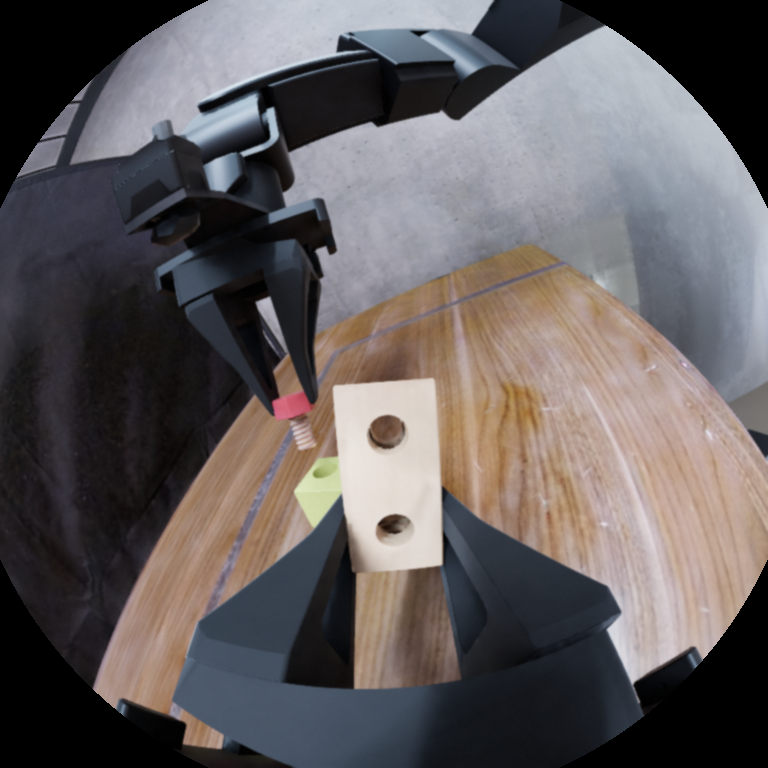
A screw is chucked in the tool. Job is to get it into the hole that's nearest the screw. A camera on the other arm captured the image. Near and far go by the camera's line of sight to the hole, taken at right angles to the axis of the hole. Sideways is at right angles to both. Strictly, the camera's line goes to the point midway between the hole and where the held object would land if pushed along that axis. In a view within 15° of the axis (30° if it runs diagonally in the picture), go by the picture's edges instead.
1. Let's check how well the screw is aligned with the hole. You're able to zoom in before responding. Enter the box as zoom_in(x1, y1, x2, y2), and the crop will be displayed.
zoom_in(250, 370, 380, 500)
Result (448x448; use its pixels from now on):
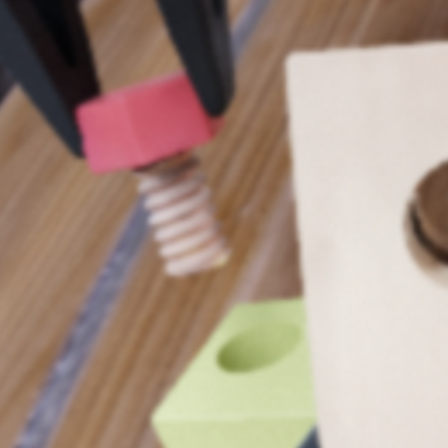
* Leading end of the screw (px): [201, 266]
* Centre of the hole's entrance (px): [258, 346]
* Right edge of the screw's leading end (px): [233, 254]
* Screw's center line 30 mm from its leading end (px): [145, 104]
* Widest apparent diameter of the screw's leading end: 68 px
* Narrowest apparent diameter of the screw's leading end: 17 px
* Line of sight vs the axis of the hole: 63°

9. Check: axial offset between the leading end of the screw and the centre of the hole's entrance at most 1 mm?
No
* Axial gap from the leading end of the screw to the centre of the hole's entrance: 19 mm
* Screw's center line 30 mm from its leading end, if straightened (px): [139, 110]
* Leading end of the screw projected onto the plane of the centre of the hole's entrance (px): [238, 352]

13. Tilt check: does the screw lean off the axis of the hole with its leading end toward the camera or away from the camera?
Toward

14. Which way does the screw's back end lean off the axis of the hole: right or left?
Right

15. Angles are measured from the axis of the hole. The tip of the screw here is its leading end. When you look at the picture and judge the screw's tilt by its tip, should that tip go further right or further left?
The tip should go further right.

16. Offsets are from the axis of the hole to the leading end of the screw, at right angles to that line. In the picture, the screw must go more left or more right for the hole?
More right
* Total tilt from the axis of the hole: 8°
